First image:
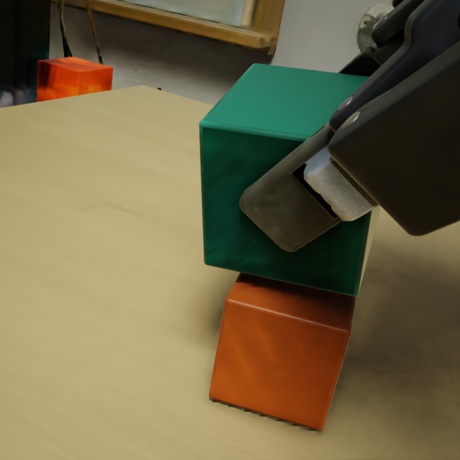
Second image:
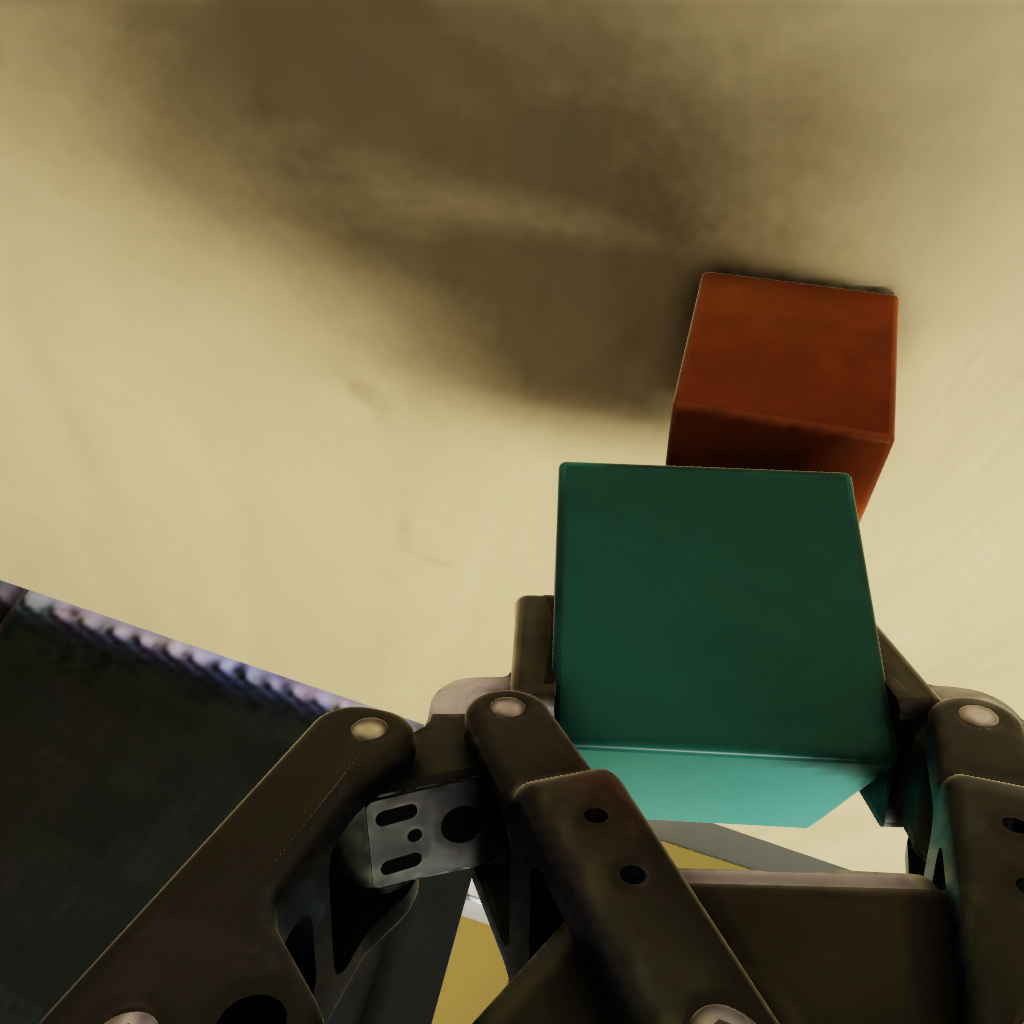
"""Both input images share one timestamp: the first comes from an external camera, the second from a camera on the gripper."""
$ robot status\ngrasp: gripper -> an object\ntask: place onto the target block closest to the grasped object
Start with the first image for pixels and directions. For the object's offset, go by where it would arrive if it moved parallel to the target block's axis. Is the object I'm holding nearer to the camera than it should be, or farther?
It's farther than it should be.
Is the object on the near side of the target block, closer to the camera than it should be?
No
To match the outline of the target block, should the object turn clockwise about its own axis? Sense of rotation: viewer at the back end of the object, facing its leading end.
no
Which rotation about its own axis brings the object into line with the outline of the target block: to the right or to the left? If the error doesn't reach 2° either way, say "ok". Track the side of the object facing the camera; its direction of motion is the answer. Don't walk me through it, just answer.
right
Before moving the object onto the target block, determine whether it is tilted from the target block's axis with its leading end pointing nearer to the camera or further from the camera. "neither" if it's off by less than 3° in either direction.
further
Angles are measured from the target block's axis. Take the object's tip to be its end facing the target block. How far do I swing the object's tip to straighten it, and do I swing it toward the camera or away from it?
11°, toward the camera
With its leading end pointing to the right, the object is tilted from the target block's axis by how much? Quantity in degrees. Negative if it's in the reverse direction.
6
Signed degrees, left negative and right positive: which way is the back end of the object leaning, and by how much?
-6°
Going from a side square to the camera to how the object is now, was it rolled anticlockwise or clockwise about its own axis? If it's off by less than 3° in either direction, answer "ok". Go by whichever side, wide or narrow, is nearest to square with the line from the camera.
clockwise
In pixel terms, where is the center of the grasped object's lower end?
(296, 237)
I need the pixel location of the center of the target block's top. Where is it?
(297, 285)
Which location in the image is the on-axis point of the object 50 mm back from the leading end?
(308, 98)
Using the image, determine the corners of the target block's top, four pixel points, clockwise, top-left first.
(252, 246), (360, 274), (352, 333), (224, 298)
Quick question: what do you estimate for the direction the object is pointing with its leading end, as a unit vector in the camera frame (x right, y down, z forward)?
[0.00, 0.82, 0.57]
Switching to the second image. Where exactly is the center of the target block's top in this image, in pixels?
(764, 488)
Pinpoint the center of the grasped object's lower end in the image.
(684, 532)
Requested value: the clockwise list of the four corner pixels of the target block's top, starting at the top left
(671, 404), (899, 440), (845, 562), (656, 527)
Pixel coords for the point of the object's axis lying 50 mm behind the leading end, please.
(695, 792)
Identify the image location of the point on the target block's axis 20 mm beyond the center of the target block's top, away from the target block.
(751, 573)
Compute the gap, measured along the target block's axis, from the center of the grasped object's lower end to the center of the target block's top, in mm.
10.6 mm
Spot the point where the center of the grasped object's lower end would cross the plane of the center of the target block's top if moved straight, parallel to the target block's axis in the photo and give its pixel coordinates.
(693, 490)
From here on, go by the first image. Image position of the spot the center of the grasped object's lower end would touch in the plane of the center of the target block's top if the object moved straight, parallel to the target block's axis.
(290, 264)
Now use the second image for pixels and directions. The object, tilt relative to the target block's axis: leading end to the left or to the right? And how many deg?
left, 11°
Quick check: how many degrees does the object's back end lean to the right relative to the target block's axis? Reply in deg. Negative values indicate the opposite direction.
11
